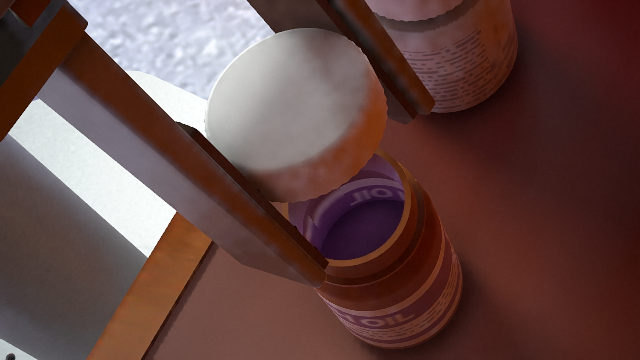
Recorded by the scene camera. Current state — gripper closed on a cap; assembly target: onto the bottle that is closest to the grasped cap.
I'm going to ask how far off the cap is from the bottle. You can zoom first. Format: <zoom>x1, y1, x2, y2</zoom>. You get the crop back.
<zoom>190, 0, 550, 360</zoom>
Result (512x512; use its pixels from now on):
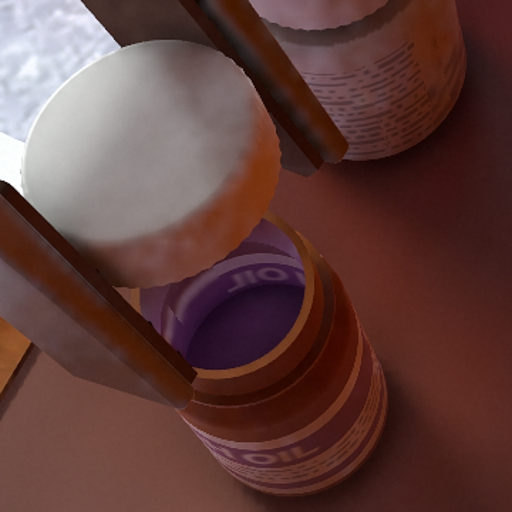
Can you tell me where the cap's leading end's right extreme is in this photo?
(281, 160)
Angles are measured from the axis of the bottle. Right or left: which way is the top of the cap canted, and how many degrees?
Left, 6 degrees
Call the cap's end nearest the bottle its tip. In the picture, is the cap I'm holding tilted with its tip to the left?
No
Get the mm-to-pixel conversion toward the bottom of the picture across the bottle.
5.7
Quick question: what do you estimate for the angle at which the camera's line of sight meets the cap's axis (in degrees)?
41°
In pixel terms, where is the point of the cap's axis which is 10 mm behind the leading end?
(136, 142)
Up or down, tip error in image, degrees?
Down 11°
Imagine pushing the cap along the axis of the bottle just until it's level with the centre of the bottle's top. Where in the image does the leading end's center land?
(220, 275)
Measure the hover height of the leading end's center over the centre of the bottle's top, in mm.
39.1 mm
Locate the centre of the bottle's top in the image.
(221, 289)
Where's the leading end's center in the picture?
(161, 180)
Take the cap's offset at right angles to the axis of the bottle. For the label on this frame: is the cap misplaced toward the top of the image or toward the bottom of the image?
Top
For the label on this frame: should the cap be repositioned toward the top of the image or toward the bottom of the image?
Bottom
